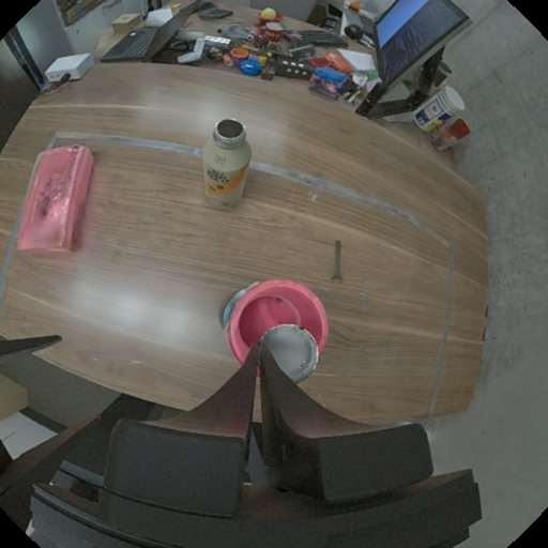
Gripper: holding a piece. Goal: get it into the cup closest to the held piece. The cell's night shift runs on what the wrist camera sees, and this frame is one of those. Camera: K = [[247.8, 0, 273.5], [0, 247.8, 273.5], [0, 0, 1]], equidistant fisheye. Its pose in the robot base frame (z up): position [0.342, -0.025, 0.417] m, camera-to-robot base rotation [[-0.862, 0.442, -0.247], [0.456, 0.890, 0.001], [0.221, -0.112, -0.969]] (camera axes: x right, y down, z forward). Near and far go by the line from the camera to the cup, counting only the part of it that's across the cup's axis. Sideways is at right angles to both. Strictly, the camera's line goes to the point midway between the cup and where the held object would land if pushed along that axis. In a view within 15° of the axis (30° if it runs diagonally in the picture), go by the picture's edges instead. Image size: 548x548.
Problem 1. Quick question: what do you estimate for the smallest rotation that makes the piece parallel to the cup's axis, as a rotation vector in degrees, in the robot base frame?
[-6, -6, 0]
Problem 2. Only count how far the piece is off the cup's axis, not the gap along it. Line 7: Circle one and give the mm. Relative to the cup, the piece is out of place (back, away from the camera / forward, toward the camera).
Back, away from the camera, 7 mm
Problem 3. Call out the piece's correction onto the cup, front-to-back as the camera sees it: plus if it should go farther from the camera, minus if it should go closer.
-7 mm
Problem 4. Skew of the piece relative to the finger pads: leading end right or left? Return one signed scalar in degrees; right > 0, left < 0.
0
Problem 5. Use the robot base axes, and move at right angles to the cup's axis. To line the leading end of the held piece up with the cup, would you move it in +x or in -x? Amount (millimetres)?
-x, 6 mm
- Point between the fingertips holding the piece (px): [258, 346]
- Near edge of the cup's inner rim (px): [243, 308]
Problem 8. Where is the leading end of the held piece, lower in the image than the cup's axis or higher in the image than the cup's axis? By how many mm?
Lower, 11 mm
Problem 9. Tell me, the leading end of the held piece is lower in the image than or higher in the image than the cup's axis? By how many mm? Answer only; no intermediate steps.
Lower, 11 mm
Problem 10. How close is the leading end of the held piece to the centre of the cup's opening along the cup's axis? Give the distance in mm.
Can't tell exactly from this far: about 0 to 15 mm. A closer look would help.
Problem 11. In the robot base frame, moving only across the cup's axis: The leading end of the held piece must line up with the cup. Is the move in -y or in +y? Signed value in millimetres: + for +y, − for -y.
-12
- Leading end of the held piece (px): [284, 351]
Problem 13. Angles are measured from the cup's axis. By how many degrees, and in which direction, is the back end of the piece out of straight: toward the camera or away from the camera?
8°, toward the camera
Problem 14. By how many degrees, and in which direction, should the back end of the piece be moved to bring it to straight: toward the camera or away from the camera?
8°, away from the camera
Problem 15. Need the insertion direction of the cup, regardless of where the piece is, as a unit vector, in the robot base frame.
[0.00, 0.00, -1.00]
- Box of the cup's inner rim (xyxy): [237, 287, 322, 373]
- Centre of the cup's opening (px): [281, 331]
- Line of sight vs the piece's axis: 11°
